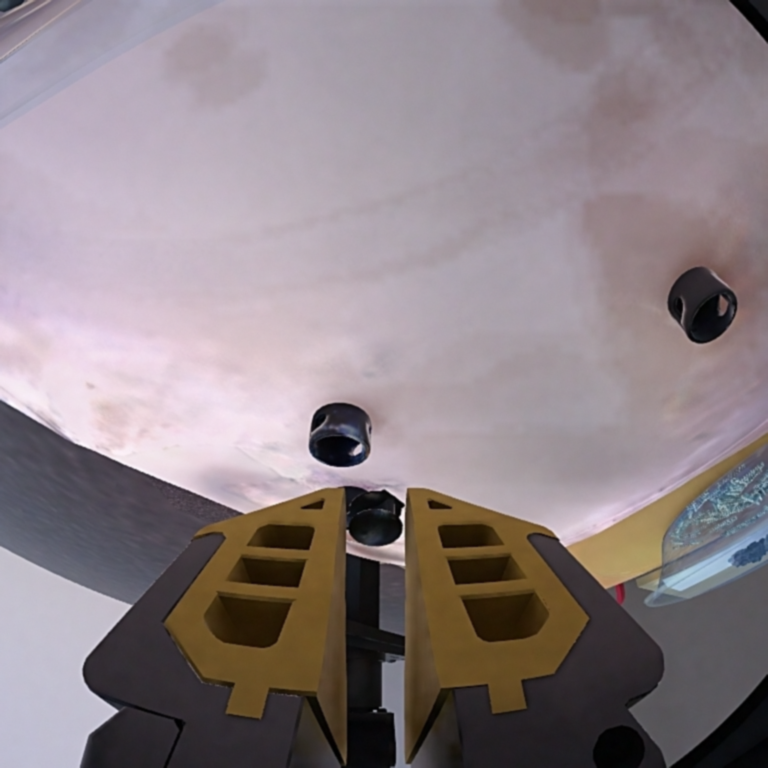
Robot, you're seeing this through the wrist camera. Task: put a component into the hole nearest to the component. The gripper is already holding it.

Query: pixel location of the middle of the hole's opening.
[339, 451]
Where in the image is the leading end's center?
[375, 508]
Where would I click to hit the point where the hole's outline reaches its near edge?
[338, 435]
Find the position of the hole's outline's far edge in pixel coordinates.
[339, 465]
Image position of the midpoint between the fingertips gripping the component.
[375, 500]
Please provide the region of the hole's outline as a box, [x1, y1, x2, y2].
[313, 435, 364, 465]
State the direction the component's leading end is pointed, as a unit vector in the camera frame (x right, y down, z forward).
[-0.01, -0.49, 0.87]
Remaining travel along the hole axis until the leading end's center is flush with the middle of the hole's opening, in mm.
12.9 mm
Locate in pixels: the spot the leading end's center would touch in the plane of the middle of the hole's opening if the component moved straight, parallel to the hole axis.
[376, 466]
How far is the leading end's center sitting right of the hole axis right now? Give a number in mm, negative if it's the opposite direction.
+10.0
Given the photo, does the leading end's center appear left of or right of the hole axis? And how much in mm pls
Right, 10.0 mm
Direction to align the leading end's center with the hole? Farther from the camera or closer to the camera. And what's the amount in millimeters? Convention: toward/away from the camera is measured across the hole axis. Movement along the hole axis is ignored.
Closer, 6.0 mm
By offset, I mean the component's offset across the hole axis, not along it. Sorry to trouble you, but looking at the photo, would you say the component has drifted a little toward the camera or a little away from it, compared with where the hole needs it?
away
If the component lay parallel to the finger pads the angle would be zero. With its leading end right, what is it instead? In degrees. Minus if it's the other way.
0
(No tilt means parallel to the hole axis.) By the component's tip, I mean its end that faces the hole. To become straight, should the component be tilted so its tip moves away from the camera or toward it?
It should be tilted so its tip moves toward the camera.
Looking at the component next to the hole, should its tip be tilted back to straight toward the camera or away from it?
Its tip should be tilted back toward the camera.
